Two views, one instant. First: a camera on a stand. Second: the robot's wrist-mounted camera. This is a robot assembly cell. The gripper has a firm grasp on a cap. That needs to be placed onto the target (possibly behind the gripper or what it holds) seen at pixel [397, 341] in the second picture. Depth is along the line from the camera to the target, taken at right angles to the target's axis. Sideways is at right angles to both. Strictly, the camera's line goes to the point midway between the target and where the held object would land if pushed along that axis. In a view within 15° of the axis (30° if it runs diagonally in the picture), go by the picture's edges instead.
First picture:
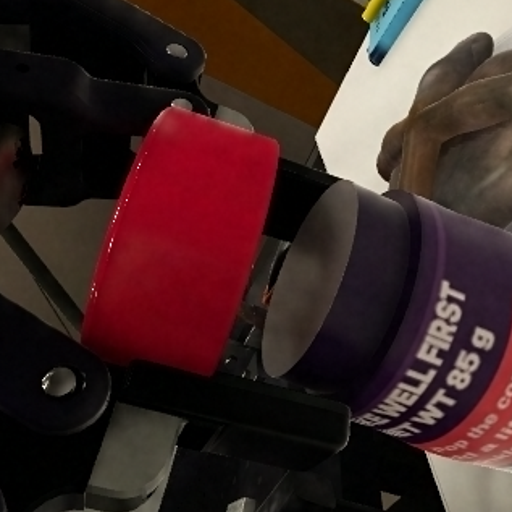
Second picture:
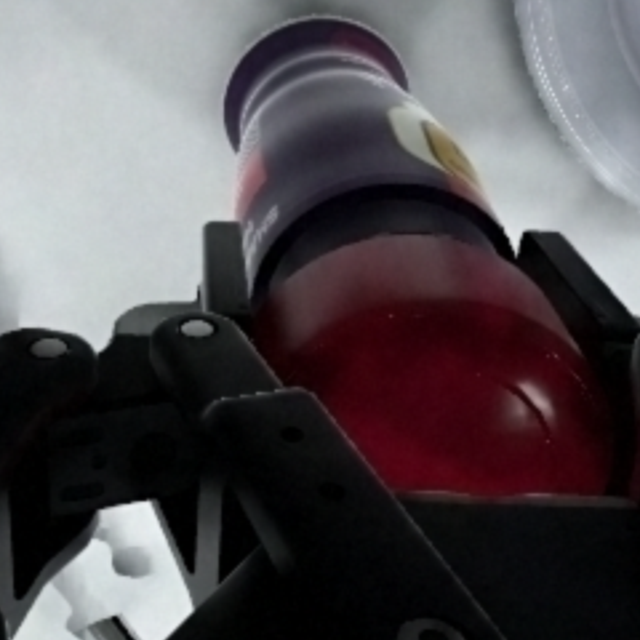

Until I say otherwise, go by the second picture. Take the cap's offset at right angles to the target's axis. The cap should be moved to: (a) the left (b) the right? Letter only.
b
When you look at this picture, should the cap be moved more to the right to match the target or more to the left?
right
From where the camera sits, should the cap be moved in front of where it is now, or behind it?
behind
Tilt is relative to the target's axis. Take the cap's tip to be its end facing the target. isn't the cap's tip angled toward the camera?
no
